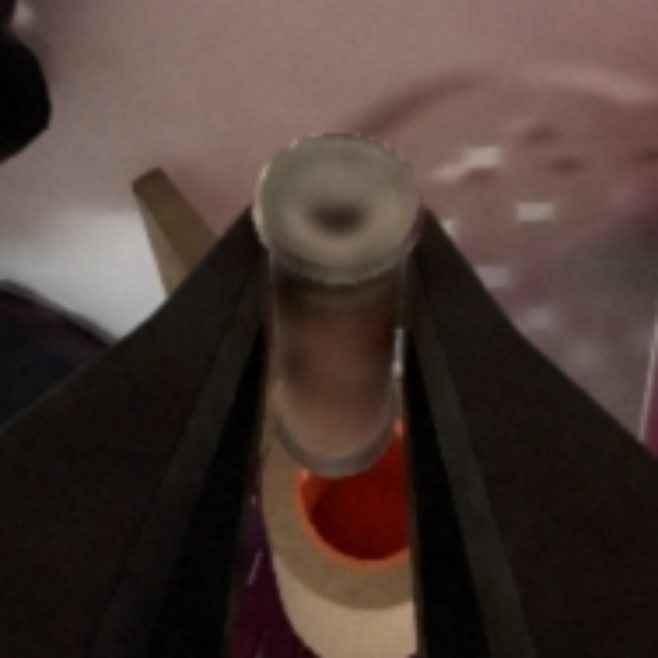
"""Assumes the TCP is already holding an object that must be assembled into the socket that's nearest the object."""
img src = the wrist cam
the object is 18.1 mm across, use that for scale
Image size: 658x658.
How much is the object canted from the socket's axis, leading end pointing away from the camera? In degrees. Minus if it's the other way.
-3.5

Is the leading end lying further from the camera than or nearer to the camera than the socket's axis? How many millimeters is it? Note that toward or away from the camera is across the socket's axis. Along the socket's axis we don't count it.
Further, 2.5 mm

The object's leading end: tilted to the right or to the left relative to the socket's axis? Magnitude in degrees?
Left, 0.9°
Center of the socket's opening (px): [367, 482]
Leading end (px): [334, 411]
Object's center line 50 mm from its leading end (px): [339, 210]
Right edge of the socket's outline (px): [435, 484]
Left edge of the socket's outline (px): [300, 480]
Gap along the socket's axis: 23.4 mm
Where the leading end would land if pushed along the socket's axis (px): [335, 464]
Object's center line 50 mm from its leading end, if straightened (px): [330, 234]
